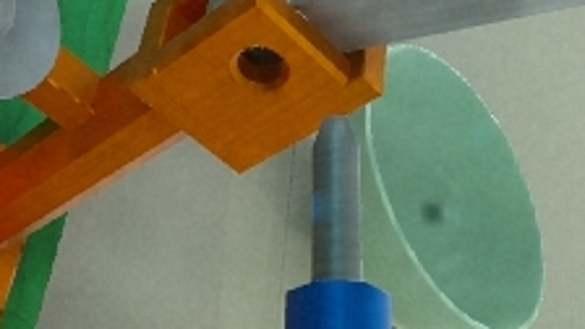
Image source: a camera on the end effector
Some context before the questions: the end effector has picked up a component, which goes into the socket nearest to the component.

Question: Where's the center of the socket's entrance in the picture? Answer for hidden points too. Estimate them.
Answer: (259, 68)
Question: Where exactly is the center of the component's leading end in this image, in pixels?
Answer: (335, 121)
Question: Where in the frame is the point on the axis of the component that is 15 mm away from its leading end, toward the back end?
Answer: (336, 227)
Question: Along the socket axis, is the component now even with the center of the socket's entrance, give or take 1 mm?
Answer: no
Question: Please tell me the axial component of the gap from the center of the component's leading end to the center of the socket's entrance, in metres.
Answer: 0.0106
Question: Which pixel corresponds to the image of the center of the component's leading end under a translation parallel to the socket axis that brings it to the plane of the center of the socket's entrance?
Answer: (342, 63)
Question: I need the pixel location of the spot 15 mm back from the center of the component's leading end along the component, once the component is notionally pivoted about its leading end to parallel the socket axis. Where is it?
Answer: (325, 215)
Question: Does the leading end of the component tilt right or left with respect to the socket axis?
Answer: left
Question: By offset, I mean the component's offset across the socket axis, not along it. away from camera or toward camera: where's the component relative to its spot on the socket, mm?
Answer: toward camera, 3.2 mm
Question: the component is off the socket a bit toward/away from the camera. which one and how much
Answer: toward, 3.2 mm
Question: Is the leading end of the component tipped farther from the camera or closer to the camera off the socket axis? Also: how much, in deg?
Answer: 10° closer
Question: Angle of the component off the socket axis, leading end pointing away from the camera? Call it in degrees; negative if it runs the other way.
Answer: -10
